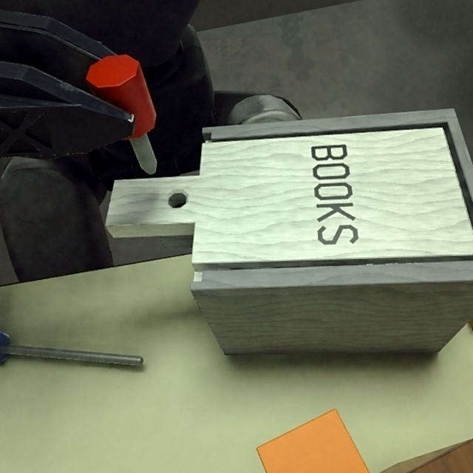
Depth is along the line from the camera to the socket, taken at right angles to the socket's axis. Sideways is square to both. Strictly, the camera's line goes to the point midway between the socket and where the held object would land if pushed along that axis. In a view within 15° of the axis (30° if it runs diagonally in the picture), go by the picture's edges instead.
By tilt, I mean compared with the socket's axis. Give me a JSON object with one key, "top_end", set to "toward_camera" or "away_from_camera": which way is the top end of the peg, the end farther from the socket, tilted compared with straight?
{"top_end": "away_from_camera"}
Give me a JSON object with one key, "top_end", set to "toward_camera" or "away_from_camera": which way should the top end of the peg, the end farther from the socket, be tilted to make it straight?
{"top_end": "toward_camera"}
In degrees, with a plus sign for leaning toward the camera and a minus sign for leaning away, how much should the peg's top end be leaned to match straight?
+3°
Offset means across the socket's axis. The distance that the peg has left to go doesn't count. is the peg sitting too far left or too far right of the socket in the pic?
too far left
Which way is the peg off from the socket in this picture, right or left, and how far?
Left, 4.6 mm
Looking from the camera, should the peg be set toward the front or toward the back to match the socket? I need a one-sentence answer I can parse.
It should be set toward the front.
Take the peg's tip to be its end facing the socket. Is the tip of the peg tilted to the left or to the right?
The tip is tilted to the left.
